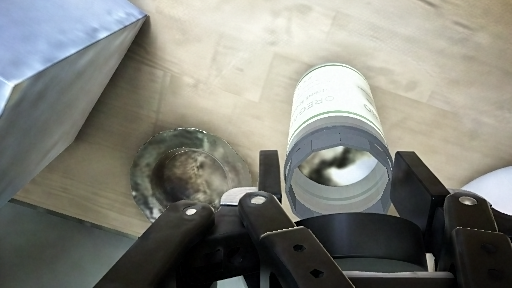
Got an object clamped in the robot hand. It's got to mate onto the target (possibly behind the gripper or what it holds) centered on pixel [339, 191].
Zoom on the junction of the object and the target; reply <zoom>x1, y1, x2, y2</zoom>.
<zoom>230, 68, 450, 288</zoom>
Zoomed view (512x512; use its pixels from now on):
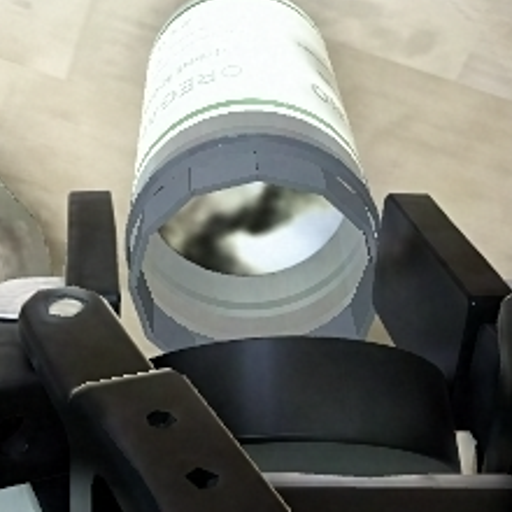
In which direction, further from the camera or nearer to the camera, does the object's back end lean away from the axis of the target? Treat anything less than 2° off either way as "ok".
further
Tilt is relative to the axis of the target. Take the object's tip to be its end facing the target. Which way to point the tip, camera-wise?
Away from the camera.
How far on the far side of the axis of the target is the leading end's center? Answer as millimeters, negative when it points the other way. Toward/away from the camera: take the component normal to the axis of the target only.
-0.1
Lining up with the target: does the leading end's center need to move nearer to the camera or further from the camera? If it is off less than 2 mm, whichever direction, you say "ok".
ok
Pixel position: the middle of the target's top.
(255, 288)
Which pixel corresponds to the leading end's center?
(269, 398)
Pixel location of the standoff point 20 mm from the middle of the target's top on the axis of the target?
(263, 358)
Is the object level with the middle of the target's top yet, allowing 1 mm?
no
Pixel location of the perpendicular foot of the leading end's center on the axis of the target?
(267, 398)
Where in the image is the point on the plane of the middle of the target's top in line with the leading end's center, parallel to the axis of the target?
(256, 287)
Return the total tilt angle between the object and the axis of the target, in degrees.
32°
